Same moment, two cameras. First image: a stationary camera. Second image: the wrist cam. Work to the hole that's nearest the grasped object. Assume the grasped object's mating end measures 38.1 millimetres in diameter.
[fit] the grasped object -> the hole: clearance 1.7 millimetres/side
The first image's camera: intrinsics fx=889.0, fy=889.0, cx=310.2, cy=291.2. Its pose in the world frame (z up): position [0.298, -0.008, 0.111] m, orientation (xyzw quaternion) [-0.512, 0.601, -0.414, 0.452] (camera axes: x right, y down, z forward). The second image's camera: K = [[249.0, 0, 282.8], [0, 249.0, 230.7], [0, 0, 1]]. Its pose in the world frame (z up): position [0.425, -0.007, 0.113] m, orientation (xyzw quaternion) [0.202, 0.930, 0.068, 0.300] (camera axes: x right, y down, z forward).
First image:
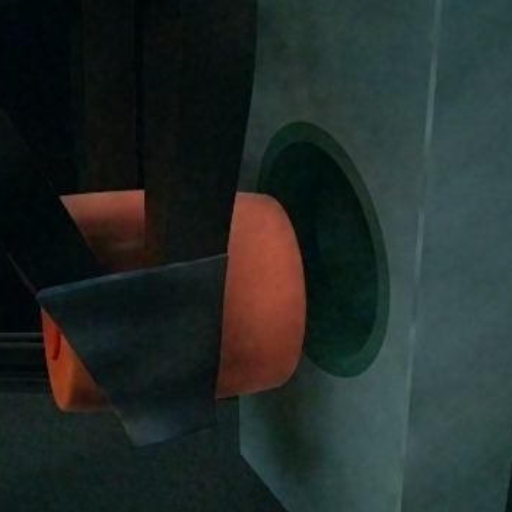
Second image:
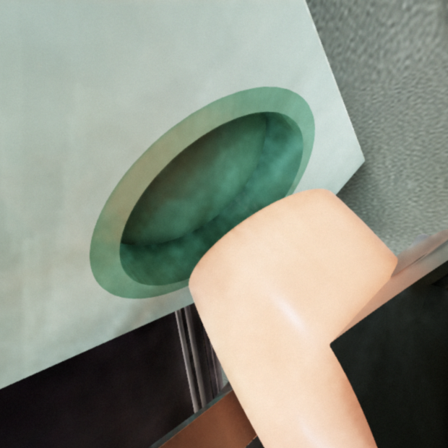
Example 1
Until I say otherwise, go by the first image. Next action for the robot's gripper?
Swing the grasped object's tail end 10° down in the image and 4° toward the camera, pivoting on its leading end. Move the grasped object 5.0 mm up in the image and 5.9 mm toward the camera. Then guide it straight in.
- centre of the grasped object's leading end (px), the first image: [269, 290]
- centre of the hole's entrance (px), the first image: [315, 252]
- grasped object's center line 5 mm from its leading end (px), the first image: [244, 292]
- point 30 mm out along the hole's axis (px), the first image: [164, 288]
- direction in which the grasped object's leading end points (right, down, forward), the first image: [0.92, -0.06, 0.39]
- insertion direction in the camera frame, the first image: [0.86, -0.22, 0.45]
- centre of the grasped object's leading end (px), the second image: [267, 245]
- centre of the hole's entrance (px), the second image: [230, 211]
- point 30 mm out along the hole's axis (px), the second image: [344, 326]
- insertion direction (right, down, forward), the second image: [-0.70, -0.67, 0.25]
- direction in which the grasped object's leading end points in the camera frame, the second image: [-0.56, -0.77, 0.31]
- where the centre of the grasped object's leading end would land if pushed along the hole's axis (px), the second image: [242, 220]
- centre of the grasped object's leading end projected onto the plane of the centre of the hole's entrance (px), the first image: [307, 281]
